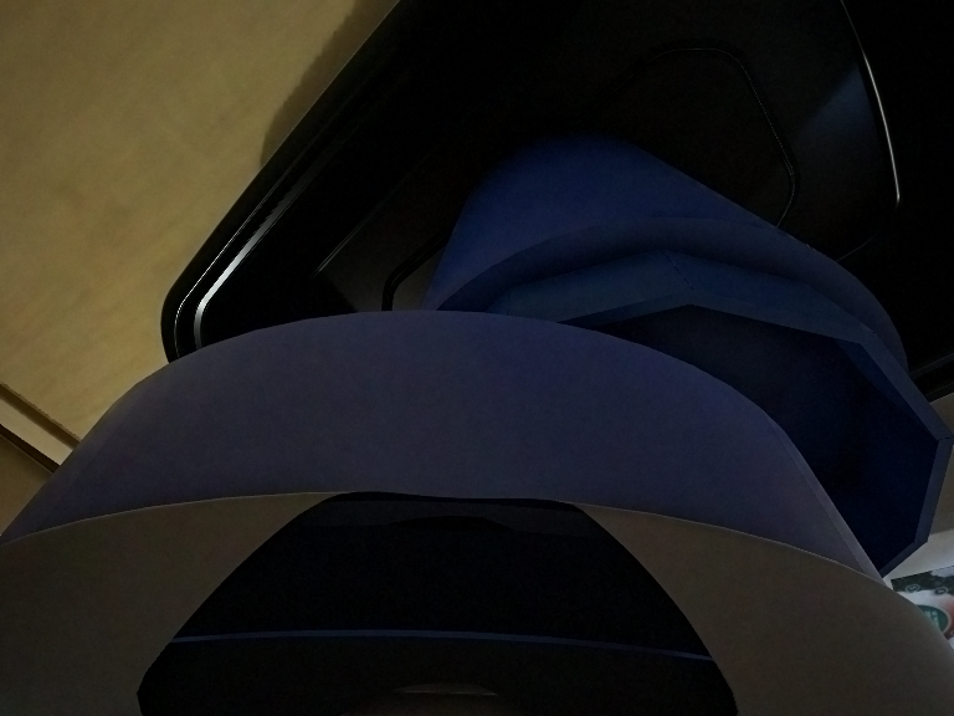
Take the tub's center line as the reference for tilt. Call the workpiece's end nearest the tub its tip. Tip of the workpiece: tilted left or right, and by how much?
Left by 2.5°
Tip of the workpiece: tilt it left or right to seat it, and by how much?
Right by 2.5°
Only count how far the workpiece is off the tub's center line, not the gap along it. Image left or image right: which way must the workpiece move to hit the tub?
Image right
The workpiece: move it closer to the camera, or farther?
Farther
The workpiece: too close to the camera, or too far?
Too close
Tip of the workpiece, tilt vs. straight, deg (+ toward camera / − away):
9.6°
